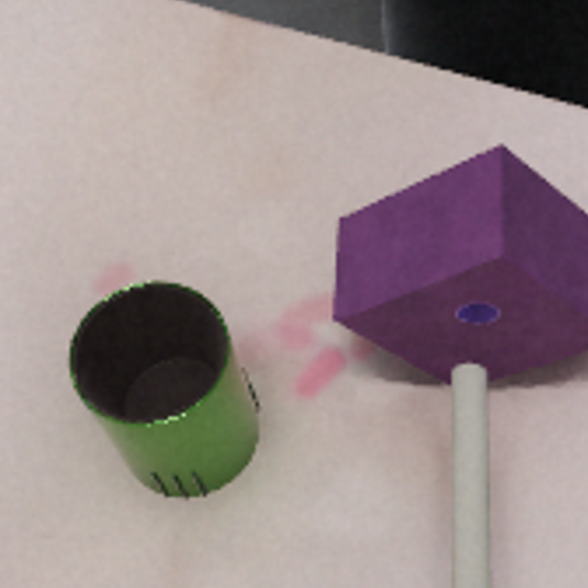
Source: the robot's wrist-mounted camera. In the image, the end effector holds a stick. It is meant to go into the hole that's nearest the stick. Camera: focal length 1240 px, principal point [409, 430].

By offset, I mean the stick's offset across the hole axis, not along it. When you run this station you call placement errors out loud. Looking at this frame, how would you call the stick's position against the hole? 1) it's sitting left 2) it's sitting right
1
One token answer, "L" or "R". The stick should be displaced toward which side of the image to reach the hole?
R
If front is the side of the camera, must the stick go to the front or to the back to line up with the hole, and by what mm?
To the front, 3.2 mm.
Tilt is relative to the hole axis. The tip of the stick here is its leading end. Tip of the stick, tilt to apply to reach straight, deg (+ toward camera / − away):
9°
